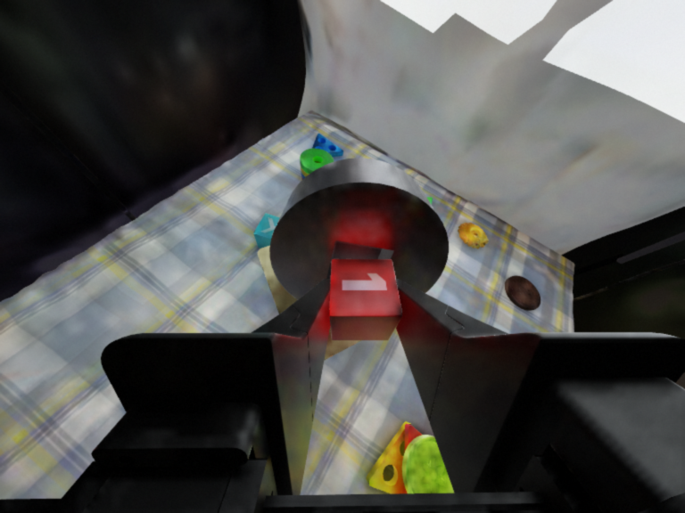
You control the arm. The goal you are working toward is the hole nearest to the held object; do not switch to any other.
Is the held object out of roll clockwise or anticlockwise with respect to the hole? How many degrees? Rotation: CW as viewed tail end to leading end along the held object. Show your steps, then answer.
Across its leading end, its midline runs from (331, 275) to (387, 276)
Matched to the hole, that would run from (332, 272) to (385, 278)
So it's rolled about 11° anticlockwise
Answer: anticlockwise, 11°
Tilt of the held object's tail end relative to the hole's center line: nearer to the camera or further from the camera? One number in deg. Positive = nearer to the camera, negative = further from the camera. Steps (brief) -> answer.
Leading end at (359, 275)
20 mm back along its center line: (361, 310)
If it were straight, that would be at (361, 306)
The difference has a component of 4.7 px further from the camera
At about 1.28 px/mm, that's 4.7 / 1.28 = 3.7 mm
Its tail end leans asin(3.7 / 20) = 11° that way, so its leading end points nearer to the camera
Answer: -11
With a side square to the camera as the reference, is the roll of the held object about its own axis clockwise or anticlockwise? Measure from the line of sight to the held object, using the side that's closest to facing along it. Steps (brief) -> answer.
Across its leading end, its midline runs from (331, 275) to (387, 276)
Square to the camera, that would run from (332, 277) to (387, 274)
So it's rolled about 7° clockwise
Answer: clockwise
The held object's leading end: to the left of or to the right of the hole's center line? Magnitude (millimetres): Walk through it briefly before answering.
Leading end at (359, 275), hole at (357, 267)
Gap along the axis ≈ 3.5 mm
Pushed straight in, it lands at (359, 271)
Its miss has a component of 1.4 px to the right
Scale that way ≈ 1.84 px/mm
Offset = 1.4 / 1.84 = 0.8 mm
Answer: right, 0.8 mm
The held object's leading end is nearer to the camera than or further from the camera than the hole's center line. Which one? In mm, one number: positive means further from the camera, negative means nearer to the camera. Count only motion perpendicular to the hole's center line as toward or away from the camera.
+2.7
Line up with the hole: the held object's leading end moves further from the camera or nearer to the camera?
nearer
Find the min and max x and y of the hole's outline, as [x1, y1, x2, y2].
[325, 240, 394, 290]
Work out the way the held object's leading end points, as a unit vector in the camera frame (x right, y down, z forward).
[-0.01, -0.78, 0.63]
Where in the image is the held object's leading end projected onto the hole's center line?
(357, 272)
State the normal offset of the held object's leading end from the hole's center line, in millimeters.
2.8 mm
